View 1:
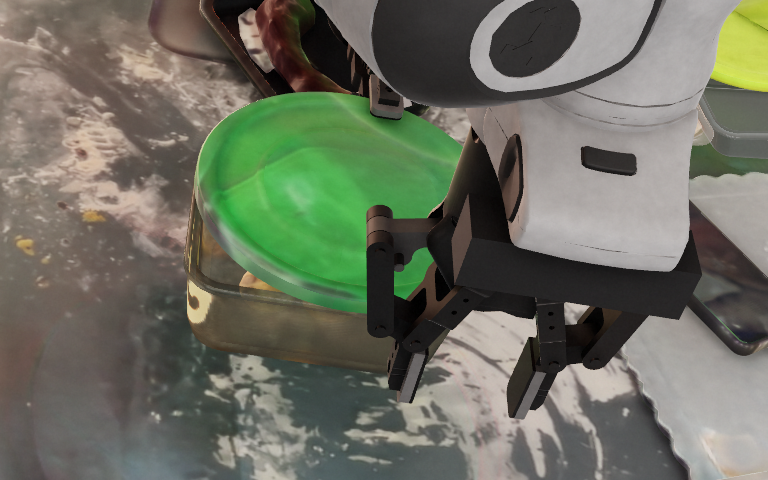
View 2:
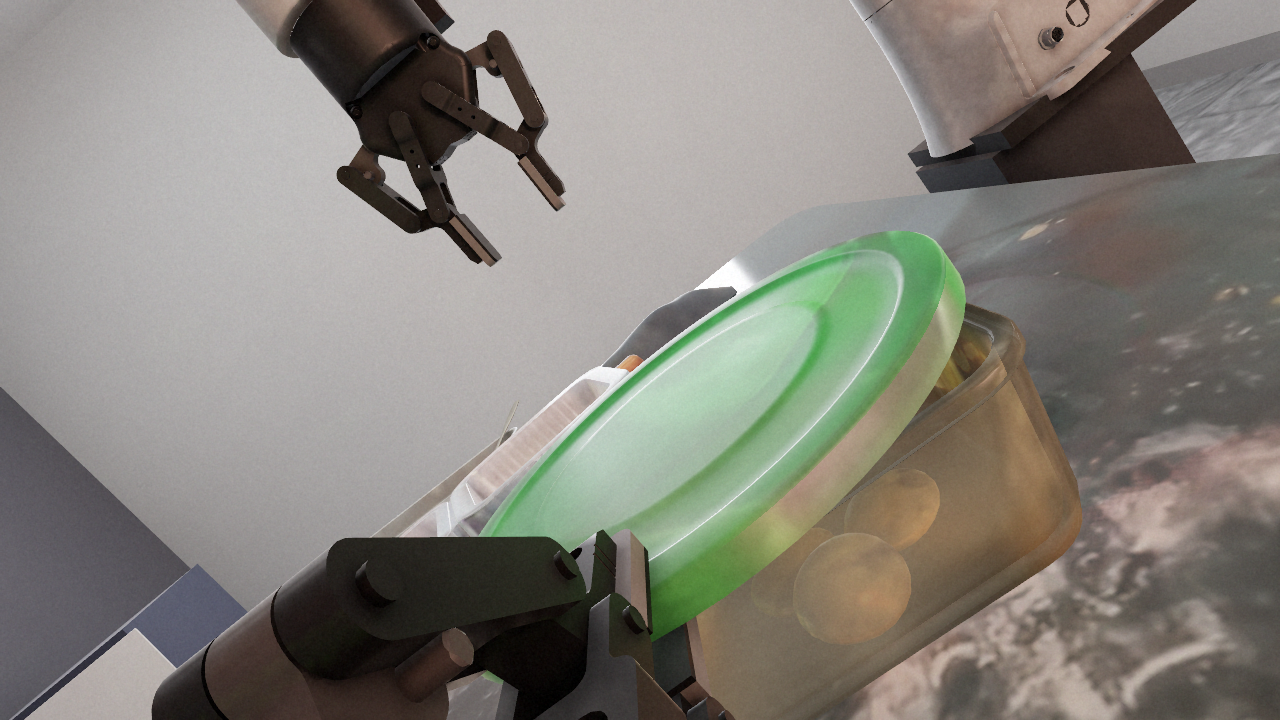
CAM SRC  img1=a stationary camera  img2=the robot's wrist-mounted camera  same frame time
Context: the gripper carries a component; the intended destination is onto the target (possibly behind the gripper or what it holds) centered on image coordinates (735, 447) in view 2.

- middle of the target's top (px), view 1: (330, 231)
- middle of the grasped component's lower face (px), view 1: (348, 201)
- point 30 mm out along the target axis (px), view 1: (339, 197)
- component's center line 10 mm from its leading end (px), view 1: (351, 189)
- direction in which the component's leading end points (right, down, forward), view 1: [-0.22, 0.72, 0.66]
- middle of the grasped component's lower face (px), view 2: (690, 436)
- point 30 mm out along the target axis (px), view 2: (684, 384)
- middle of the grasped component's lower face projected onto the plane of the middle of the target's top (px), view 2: (721, 473)
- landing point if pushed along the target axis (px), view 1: (343, 220)
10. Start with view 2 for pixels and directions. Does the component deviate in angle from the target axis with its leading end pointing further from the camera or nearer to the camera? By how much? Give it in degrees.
0.5° further
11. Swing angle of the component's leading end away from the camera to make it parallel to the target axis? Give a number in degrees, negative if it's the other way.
-0.5
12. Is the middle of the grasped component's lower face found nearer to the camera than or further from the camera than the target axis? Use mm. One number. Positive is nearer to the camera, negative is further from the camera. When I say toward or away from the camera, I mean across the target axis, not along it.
10.7
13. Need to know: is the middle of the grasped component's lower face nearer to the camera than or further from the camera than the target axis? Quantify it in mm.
10.7 mm nearer
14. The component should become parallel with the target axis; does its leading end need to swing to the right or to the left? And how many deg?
0.0°
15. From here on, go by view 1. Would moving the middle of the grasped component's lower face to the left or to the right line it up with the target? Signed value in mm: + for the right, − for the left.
-6.1
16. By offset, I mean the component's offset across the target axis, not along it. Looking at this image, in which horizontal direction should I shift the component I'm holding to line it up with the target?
To the left.
